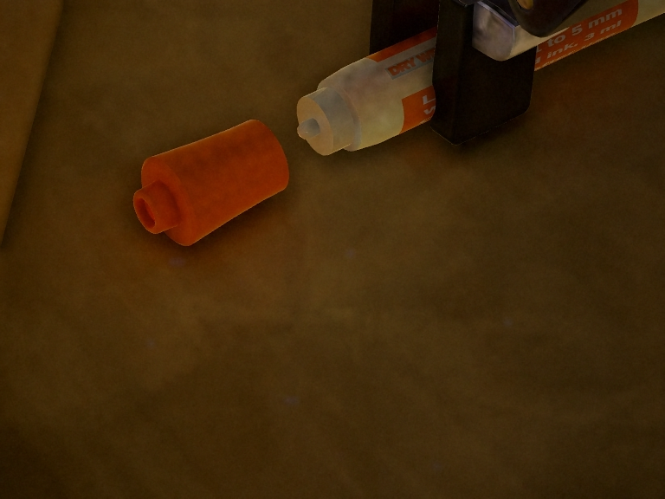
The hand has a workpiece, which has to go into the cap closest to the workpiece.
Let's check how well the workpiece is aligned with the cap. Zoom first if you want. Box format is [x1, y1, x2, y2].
[200, 0, 510, 310]
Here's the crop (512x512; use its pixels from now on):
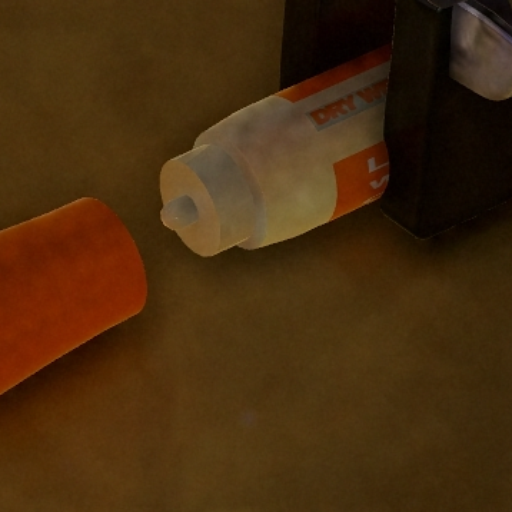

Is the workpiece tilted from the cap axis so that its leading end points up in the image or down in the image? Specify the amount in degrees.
up, 1 degree

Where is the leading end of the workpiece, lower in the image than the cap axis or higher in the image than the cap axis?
higher

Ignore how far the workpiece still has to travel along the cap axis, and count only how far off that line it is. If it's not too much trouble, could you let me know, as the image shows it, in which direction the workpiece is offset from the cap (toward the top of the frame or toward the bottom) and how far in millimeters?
Toward the top of the frame, 1.1 mm

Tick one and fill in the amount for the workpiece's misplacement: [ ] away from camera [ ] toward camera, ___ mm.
Toward camera, 1.2 mm

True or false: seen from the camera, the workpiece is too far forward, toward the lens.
True

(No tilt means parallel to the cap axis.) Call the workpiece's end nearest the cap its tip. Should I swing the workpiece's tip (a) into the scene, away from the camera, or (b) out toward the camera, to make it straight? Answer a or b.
b

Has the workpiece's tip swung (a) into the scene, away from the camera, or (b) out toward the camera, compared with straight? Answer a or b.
a
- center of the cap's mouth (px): (108, 256)
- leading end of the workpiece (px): (163, 220)
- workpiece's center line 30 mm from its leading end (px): (358, 132)
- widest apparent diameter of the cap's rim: 115 px
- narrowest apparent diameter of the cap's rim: 52 px
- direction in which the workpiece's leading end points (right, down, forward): [-0.81, 0.39, -0.44]
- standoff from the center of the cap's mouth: 0.0083 m
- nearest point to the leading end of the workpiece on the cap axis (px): (163, 230)
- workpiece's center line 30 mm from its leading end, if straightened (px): (353, 129)
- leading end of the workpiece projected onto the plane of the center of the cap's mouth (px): (108, 246)
